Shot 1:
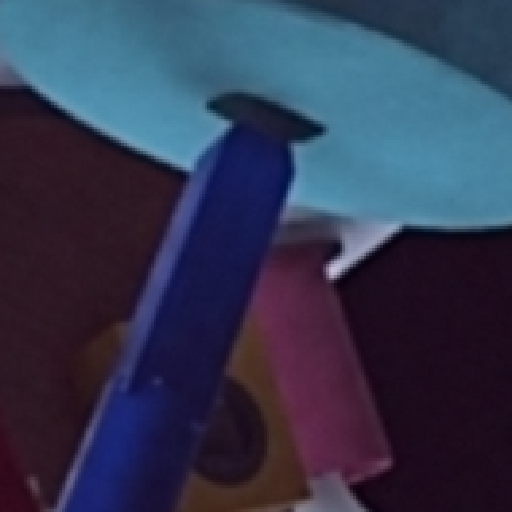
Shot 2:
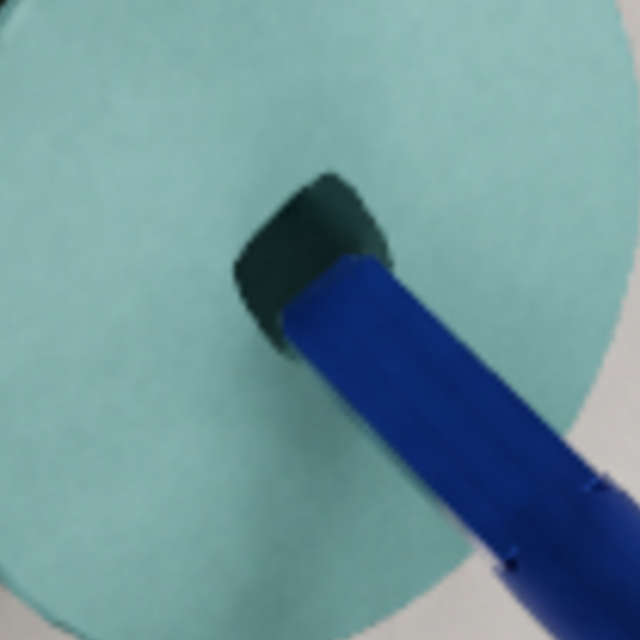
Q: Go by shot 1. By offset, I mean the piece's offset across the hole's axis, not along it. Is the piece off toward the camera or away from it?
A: toward
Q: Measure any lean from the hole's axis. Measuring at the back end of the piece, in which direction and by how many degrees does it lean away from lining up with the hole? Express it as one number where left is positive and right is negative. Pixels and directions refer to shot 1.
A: +3°
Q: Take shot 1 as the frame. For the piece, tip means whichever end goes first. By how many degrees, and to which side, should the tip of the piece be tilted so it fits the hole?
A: 3° to the left
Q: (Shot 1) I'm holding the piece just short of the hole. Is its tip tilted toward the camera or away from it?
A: Away from the camera.
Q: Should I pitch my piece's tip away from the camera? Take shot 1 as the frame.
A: No.
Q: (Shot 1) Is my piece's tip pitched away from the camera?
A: Yes.
